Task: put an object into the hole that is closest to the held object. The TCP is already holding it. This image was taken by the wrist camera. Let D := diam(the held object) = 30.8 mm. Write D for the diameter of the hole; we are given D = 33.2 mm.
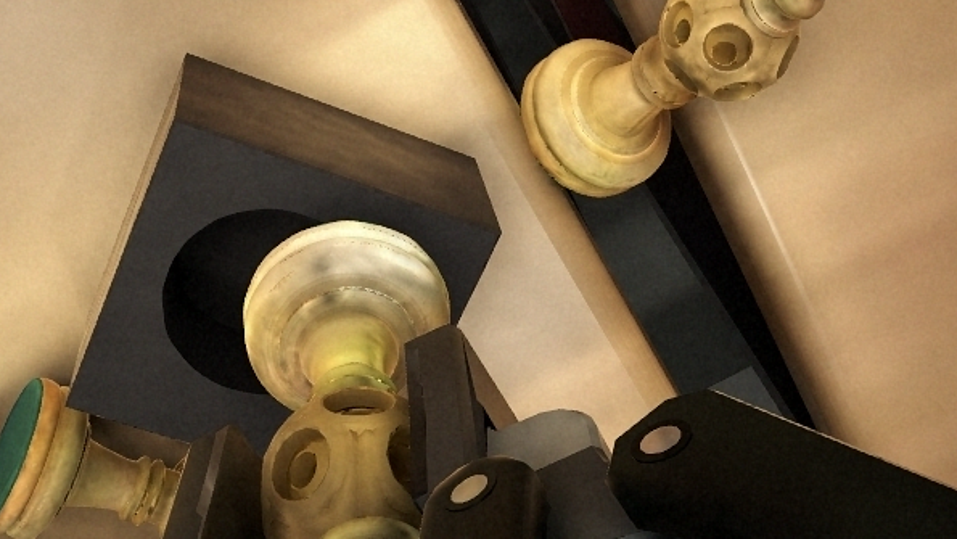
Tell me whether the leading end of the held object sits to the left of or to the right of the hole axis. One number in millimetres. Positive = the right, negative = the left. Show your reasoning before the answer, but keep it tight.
Leading end at [347, 309], hole at [267, 304]
Gap along the axis ≈ 12.2 mm
Pushed straight in, it lands at [343, 273]
Its miss has a component of 77.7 px to the right
Scale that way ≈ 6.3 px/mm
Offset = 77.7 / 6.3 = 12.3 mm
Answer: 12.3
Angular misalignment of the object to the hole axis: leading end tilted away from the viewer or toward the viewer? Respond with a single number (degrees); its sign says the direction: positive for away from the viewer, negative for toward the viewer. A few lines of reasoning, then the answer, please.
Leading end at [347, 309]
50 mm back along its center line: [360, 521]
If it were straight, that would be at [368, 511]
The difference has a component of 9.5 px away from the viewer
At about 7.02 px/mm, that's 9.5 / 7.02 = 1.4 mm
Its rear end leans asin(1.4 / 50) = 2° that way, so its leading end points toward the viewer
Answer: -2
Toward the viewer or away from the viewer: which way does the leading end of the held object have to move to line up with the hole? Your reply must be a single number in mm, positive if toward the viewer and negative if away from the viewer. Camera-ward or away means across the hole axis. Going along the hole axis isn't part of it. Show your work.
Leading end at [347, 309], hole at [267, 304]
Gap along the axis ≈ 12.2 mm
Pushed straight in, it lands at [343, 273]
Its miss has a component of 26.9 px toward the viewer
Scale that way ≈ 5.6 px/mm
Offset = 26.9 / 5.6 = 4.8 mm
Answer: -4.8
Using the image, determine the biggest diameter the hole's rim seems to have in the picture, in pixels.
209 px
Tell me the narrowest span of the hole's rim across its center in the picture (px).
185 px
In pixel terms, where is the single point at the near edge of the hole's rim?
[261, 208]
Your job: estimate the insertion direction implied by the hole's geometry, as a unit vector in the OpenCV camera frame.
[-0.08, -0.40, 0.92]
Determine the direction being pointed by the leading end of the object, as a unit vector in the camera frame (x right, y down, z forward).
[-0.06, -0.42, 0.91]
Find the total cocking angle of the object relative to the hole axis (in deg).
2 deg
